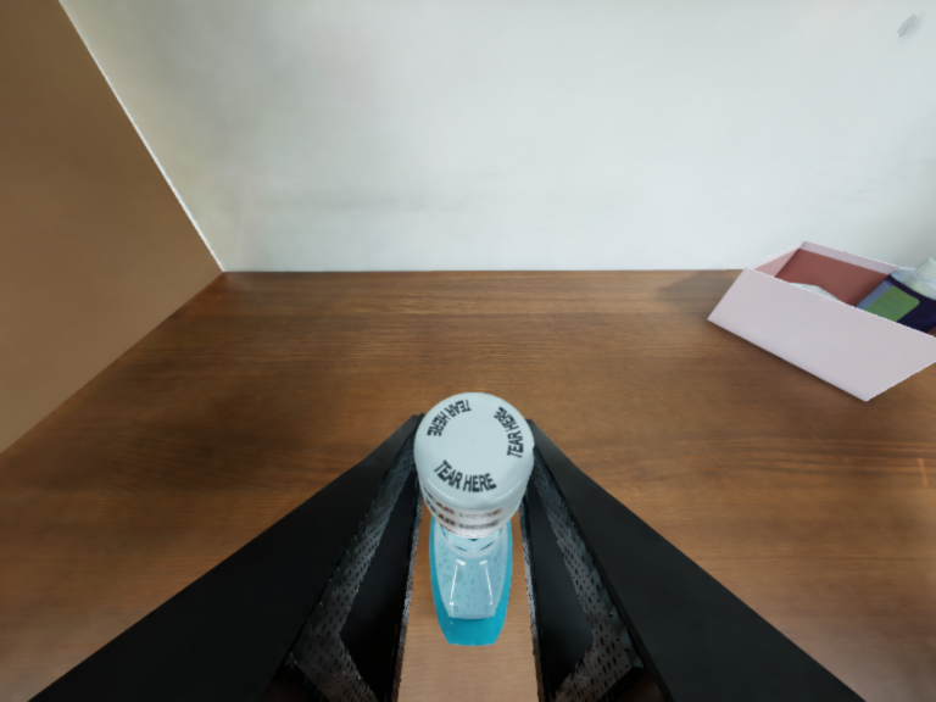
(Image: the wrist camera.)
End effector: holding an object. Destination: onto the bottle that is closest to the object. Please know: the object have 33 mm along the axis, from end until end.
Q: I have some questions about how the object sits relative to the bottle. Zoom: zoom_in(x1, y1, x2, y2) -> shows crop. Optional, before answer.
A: zoom_in(360, 380, 580, 600)
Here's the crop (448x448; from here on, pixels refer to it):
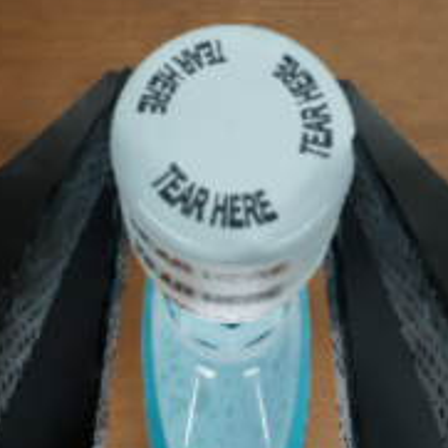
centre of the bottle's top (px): (227, 255)
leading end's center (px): (229, 210)
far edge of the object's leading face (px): (233, 120)
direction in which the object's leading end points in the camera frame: [0.00, 0.68, 0.73]
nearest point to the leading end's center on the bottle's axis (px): (229, 213)
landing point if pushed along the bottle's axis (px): (227, 253)
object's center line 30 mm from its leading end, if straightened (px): (232, 120)

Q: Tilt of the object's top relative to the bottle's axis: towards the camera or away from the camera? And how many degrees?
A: towards, 2.9°

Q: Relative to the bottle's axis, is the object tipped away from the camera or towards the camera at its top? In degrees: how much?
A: towards, 2.9°

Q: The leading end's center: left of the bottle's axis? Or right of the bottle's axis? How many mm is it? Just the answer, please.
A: 0 mm
